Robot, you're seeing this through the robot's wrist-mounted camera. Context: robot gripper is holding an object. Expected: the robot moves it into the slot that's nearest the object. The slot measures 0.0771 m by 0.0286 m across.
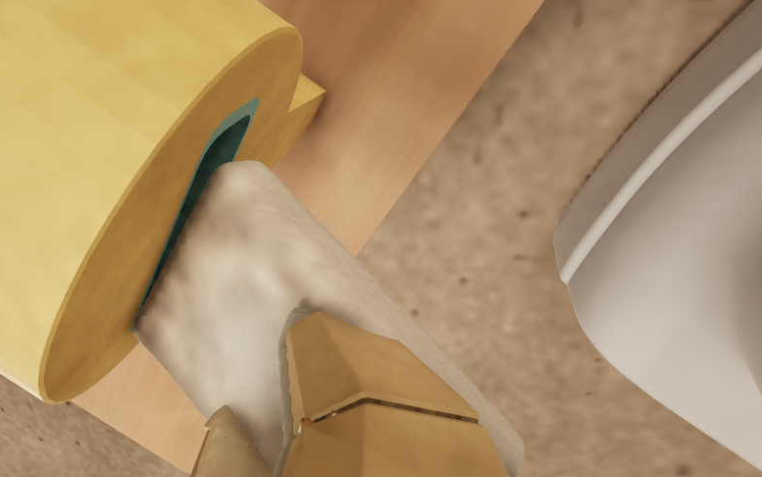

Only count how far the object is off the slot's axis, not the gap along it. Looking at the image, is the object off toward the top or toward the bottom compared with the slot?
It's off toward the bottom of the image.
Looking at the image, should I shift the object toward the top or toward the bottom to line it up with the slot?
Shift it toward the top of the image.
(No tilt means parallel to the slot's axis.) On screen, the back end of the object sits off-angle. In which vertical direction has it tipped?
Down
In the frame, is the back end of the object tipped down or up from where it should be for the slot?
down
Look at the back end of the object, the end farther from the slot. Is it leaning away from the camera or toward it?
Toward it
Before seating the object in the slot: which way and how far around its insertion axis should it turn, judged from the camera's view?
counterclockwise 5°
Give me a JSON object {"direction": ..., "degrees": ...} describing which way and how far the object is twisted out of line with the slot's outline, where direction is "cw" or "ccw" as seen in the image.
{"direction": "cw", "degrees": 5}
